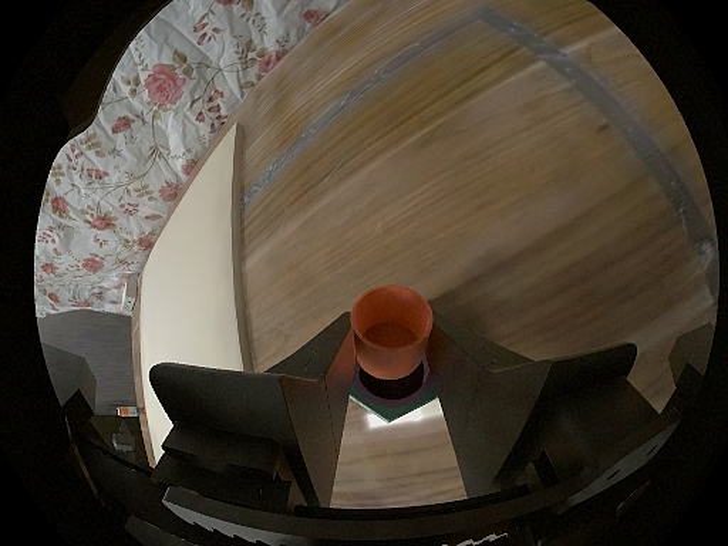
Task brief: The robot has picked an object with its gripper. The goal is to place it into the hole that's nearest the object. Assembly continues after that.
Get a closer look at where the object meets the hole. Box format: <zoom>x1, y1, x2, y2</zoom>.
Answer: <zoom>240, 260, 420, 440</zoom>
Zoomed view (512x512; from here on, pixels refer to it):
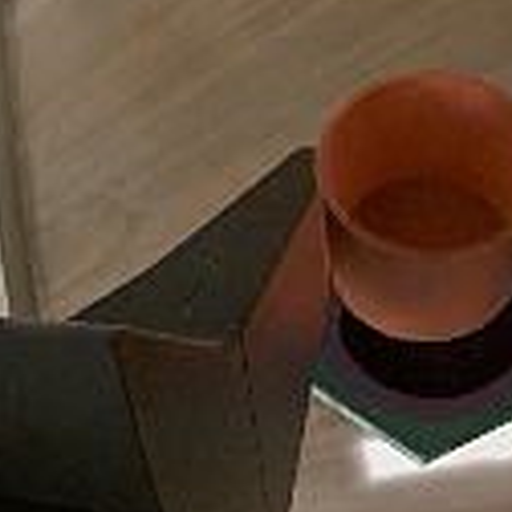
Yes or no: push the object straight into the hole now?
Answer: No. Swing the object's rear end 11 degrees to the near side, pivoting on its leading end. Shift the object 2.1 mm right and 4.3 mm to the near side. Then slide it straight in.
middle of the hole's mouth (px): (436, 297)
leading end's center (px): (425, 256)
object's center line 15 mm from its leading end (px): (430, 201)
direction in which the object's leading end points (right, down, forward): [0.03, 0.70, 0.71]
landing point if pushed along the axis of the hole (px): (424, 269)
